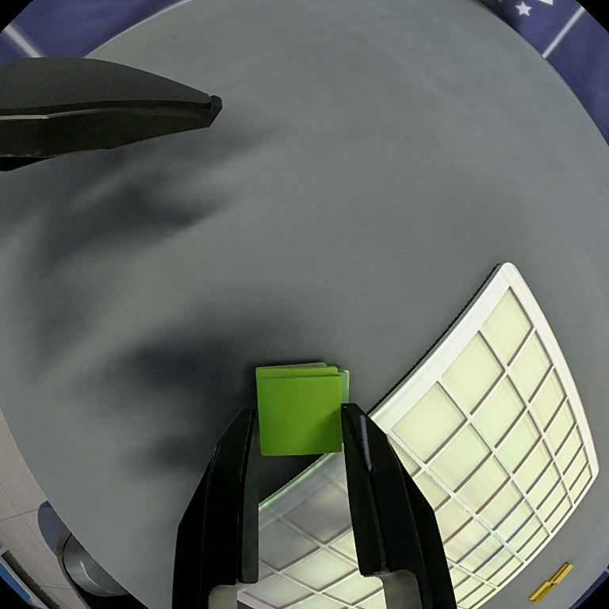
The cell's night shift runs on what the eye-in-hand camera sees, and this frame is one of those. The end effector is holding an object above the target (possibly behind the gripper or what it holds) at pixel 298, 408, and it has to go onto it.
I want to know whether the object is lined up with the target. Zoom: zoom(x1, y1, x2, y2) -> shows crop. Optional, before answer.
zoom(220, 320, 370, 470)
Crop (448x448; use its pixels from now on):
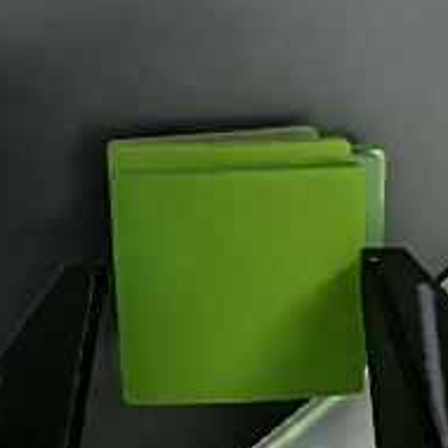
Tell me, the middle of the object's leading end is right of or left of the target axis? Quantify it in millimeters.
Right, 0.3 mm
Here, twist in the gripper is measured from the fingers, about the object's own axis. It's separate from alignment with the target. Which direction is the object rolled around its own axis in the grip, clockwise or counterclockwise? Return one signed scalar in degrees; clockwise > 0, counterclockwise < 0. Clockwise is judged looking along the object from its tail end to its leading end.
-1
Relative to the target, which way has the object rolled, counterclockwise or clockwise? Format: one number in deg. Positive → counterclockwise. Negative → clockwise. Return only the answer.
0
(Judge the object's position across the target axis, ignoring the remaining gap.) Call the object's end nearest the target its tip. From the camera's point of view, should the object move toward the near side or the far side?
Toward the near side.
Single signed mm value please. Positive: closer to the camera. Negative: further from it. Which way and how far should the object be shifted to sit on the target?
2.0
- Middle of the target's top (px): (233, 262)
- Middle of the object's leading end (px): (240, 283)
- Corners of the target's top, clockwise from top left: (106, 147), (351, 138), (353, 362), (120, 373)
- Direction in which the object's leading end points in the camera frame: [-0.07, 0.06, 1.00]
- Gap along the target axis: 1.7 mm
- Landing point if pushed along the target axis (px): (239, 278)
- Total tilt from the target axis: 0°
